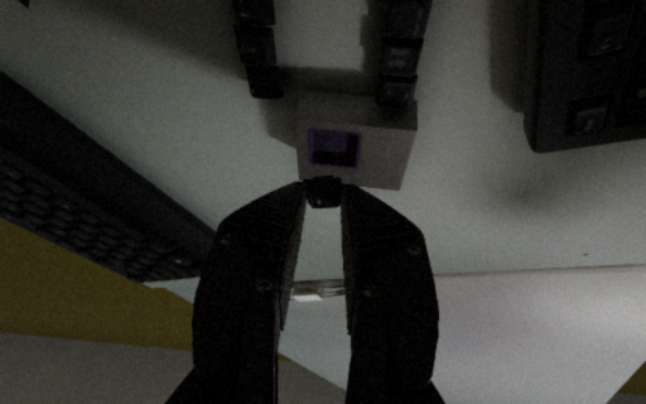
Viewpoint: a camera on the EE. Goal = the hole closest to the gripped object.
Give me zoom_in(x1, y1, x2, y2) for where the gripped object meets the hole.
zoom_in(270, 130, 400, 260)
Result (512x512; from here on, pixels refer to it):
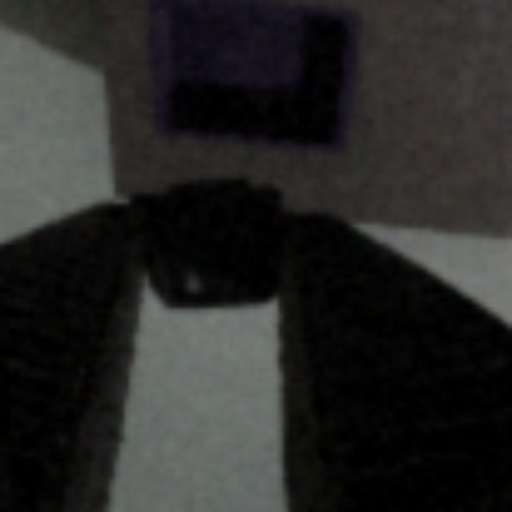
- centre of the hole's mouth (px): (251, 77)
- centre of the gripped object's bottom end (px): (214, 208)
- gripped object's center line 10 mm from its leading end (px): (211, 270)
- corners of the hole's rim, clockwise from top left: (160, 1), (348, 19), (334, 145), (165, 128)
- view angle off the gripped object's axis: 47°
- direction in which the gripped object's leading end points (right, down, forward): [0.03, -0.77, 0.64]
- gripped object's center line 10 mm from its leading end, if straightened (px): (202, 273)
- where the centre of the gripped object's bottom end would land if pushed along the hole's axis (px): (237, 79)
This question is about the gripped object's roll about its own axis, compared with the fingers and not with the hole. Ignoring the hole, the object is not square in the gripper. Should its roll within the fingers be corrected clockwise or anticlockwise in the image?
Clockwise
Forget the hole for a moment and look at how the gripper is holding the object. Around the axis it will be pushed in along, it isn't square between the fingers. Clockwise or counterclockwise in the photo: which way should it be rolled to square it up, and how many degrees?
clockwise, 9 degrees
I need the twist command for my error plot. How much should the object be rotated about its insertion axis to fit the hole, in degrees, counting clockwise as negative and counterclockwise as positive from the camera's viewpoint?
-8°
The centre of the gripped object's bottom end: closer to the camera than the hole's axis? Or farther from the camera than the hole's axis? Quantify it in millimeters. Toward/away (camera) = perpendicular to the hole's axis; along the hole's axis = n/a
farther, 0.9 mm
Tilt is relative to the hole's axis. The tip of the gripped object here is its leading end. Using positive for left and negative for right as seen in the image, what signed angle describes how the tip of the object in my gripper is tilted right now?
6°
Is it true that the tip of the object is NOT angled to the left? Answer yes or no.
no
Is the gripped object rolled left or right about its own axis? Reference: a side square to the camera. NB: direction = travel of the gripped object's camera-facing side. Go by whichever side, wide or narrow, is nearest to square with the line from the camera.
left
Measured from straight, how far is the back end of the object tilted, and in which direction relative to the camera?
5°, toward the camera
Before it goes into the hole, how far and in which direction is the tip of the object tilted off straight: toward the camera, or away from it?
5° away from the camera
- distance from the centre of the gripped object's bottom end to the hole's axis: 2.0 mm
